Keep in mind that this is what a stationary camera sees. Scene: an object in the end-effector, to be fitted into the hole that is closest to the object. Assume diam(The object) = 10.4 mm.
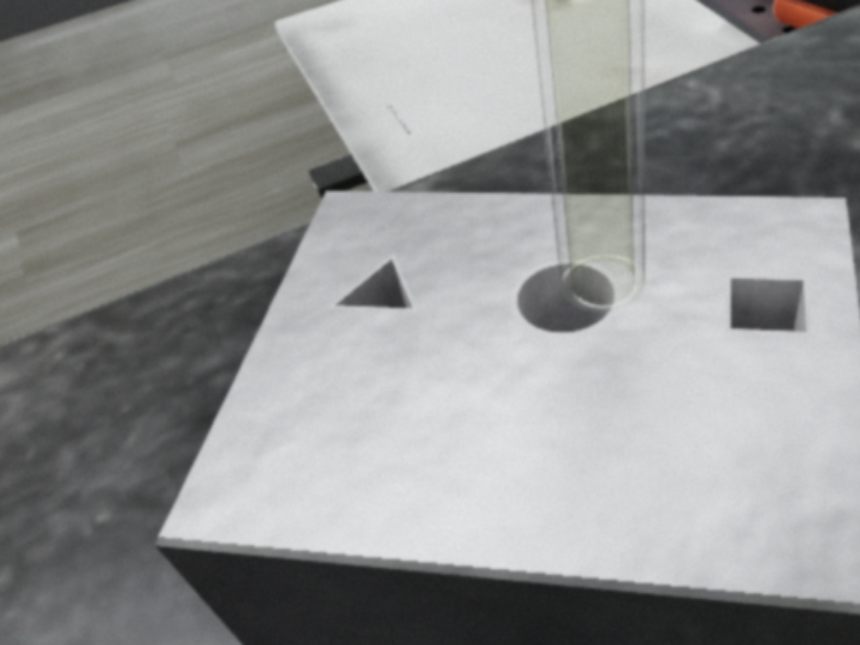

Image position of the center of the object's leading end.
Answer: x=602, y=282
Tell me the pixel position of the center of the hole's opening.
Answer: x=565, y=296
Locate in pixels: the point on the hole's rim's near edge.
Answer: x=567, y=332
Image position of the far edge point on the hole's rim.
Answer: x=563, y=263
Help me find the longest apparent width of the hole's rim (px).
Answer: 98 px
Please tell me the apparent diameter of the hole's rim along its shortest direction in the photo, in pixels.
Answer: 68 px
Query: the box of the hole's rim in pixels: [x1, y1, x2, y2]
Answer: [517, 263, 614, 332]
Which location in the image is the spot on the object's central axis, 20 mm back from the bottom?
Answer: x=595, y=146
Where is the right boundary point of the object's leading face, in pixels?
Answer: x=644, y=279
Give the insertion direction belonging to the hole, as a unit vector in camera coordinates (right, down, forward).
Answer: [0.10, 0.64, 0.76]
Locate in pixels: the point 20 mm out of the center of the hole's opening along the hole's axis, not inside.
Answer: x=553, y=179
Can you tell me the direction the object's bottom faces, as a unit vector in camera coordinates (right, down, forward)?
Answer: [0.11, 0.64, 0.76]
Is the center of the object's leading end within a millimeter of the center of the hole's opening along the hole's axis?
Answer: no
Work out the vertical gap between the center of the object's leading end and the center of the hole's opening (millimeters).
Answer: 9.7 mm
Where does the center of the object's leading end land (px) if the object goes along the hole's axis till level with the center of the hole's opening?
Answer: x=605, y=335
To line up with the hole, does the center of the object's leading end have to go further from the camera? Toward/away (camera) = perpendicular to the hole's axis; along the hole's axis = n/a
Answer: yes
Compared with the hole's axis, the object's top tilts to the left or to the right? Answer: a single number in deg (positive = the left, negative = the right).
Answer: 0
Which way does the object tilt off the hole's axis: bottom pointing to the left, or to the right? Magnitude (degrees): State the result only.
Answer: 0 degrees
